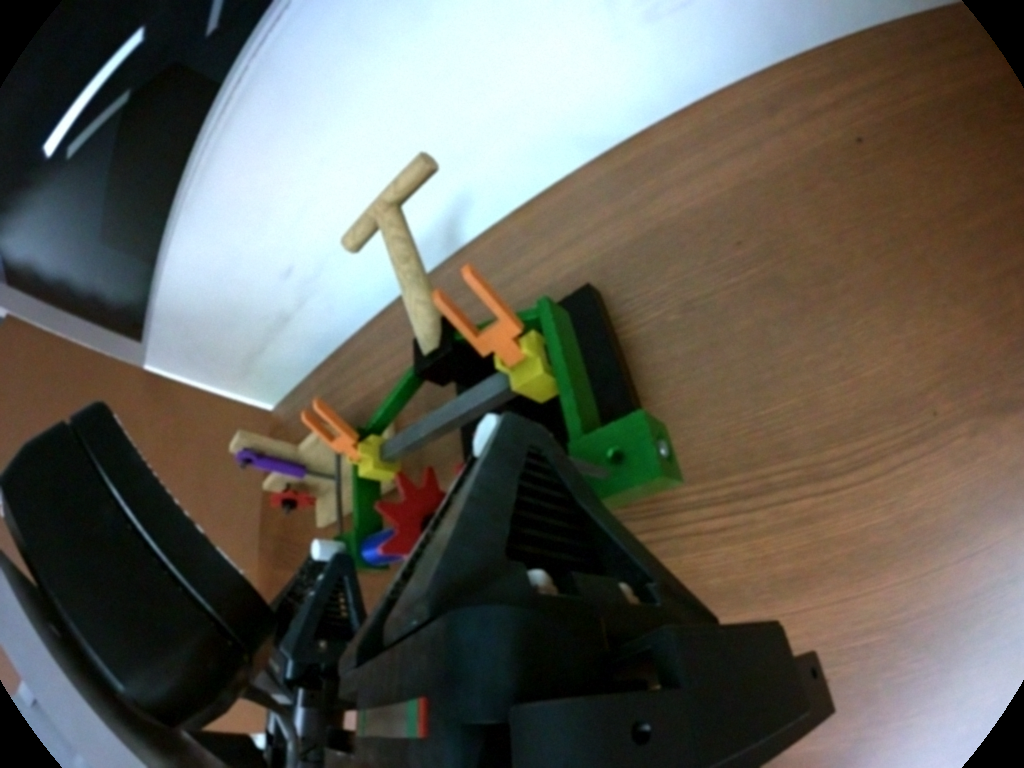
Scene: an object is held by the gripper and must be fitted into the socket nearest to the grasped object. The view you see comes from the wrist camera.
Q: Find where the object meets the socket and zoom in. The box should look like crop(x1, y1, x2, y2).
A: crop(560, 420, 660, 520)
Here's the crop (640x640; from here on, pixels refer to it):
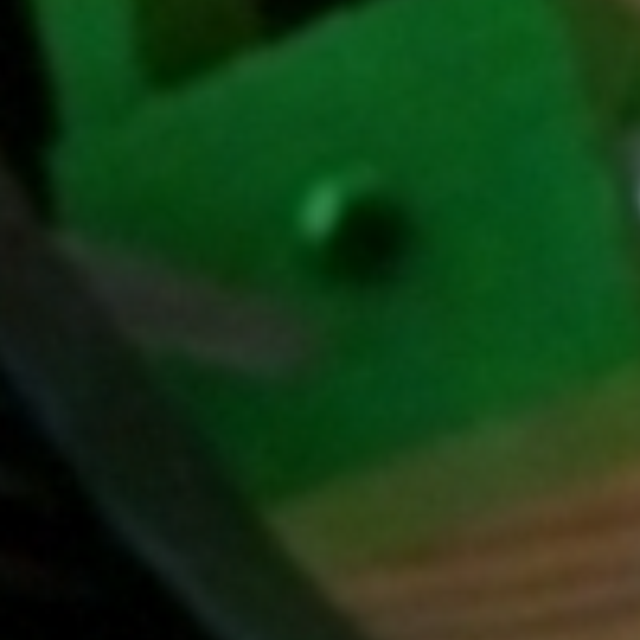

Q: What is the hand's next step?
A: Tilt the object's rear end 20° toward the viewer, pivoting on its leading end. Move the object 7.4 mm toward the top of the picture and 1.9 mm away from the viewer. Then guide it straight in.

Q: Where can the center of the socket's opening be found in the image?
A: [359, 235]

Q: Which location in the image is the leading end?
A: [320, 352]

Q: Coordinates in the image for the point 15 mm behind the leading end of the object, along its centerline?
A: [129, 294]

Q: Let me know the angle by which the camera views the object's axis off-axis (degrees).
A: 48°

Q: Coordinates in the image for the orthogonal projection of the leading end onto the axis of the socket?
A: [331, 225]

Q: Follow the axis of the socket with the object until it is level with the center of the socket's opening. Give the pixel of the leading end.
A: [348, 359]

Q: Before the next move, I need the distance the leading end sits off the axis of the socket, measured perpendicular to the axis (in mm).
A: 7.6 mm
